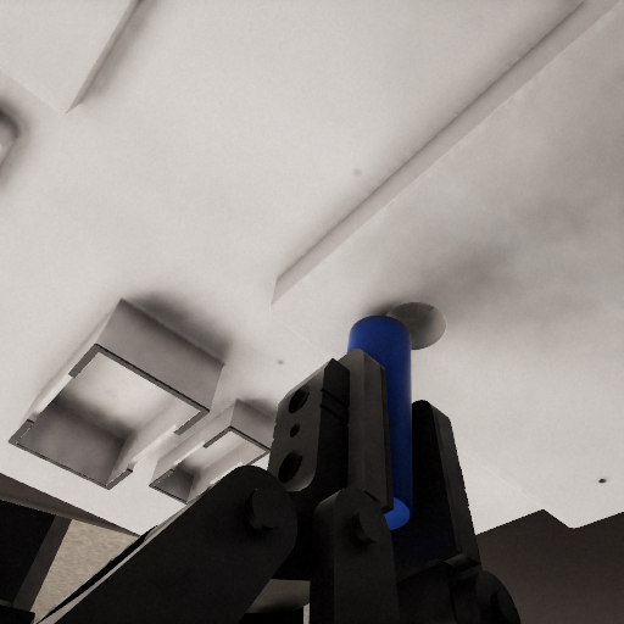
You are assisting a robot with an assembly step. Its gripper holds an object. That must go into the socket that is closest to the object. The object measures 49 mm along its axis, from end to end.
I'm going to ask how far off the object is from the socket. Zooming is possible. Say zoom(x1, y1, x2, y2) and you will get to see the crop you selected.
zoom(260, 250, 500, 490)
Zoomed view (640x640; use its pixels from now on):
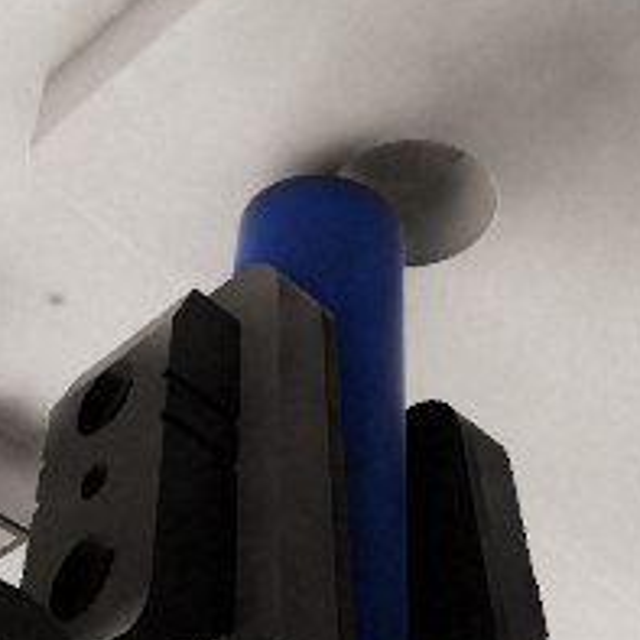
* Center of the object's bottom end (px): (320, 233)
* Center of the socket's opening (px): (410, 206)
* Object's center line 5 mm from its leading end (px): (318, 268)
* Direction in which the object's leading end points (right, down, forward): [0.14, -0.65, 0.75]
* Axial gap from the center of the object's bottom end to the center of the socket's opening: 4 mm
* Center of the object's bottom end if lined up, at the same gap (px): (413, 234)
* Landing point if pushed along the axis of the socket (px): (319, 205)
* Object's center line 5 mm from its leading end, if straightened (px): (321, 268)
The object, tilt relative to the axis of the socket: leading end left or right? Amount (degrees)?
Right, 4°
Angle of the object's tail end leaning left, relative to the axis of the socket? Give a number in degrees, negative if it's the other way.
4
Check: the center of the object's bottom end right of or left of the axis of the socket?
Left
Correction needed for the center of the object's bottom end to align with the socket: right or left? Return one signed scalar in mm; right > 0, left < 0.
9
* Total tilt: 4°
